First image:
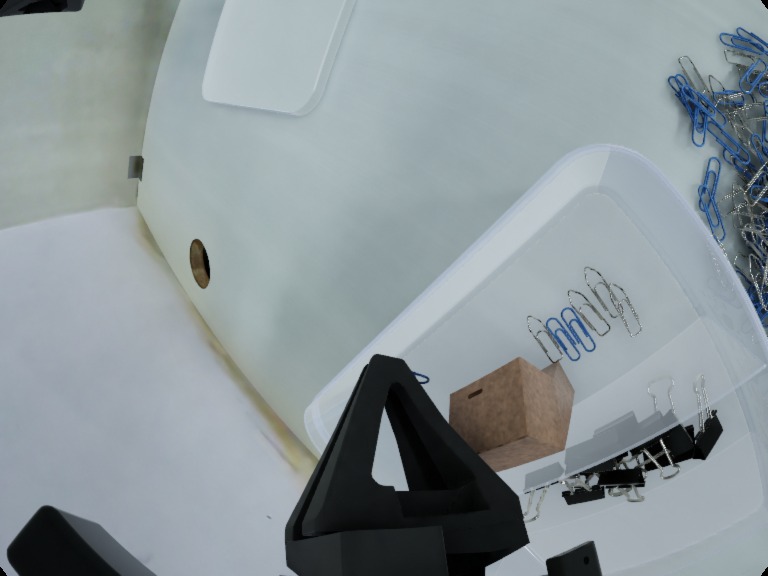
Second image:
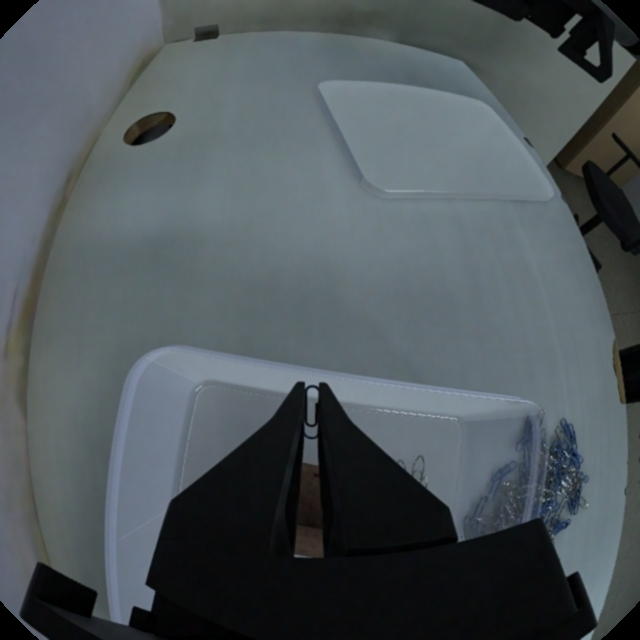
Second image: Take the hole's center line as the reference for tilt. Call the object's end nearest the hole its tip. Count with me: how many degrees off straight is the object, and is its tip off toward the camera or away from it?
3 degrees, away from the camera.
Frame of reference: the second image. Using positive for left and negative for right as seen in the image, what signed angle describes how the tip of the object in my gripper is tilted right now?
-10°
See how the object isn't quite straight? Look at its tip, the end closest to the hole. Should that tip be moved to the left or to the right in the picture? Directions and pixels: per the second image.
Left
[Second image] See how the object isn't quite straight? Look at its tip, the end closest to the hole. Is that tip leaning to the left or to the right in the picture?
Right
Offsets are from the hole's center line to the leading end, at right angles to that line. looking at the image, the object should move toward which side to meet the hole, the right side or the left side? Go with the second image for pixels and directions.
the right side
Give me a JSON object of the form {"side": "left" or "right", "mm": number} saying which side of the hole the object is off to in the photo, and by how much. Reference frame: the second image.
{"side": "left", "mm": 9.9}
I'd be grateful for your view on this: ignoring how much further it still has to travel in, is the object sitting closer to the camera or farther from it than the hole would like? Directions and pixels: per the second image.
farther
